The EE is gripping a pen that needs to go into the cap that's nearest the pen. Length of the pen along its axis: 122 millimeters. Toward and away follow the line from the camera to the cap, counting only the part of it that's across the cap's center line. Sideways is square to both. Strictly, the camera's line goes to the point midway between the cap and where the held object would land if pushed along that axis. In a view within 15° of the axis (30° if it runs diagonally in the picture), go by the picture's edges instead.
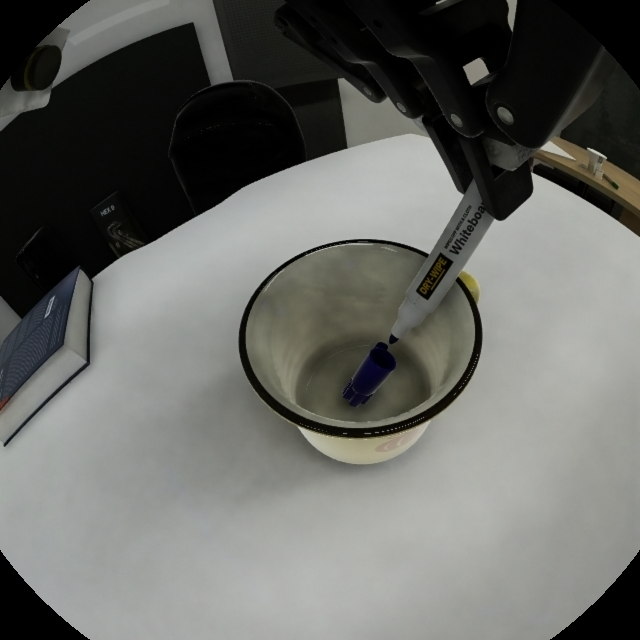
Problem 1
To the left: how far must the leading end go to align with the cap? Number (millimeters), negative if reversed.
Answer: -1.9
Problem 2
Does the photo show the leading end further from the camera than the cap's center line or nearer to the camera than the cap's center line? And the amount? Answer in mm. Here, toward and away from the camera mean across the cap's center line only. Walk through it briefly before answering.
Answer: Leading end at (390, 343), cap at (383, 358)
Gap along the axis ≈ 8.0 mm
Pushed straight in, it lands at (382, 353)
Its miss has a component of 3.7 px further from the camera
Scale that way ≈ 1.21 px/mm
Offset = 3.7 / 1.21 = 3.1 mm
Final answer: Further, 3.1 mm
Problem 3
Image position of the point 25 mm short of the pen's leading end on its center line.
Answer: (416, 306)
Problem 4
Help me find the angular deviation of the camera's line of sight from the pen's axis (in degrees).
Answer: 55°
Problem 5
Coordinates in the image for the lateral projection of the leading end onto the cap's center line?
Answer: (390, 348)
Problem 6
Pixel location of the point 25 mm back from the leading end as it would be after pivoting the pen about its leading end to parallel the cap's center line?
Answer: (415, 306)
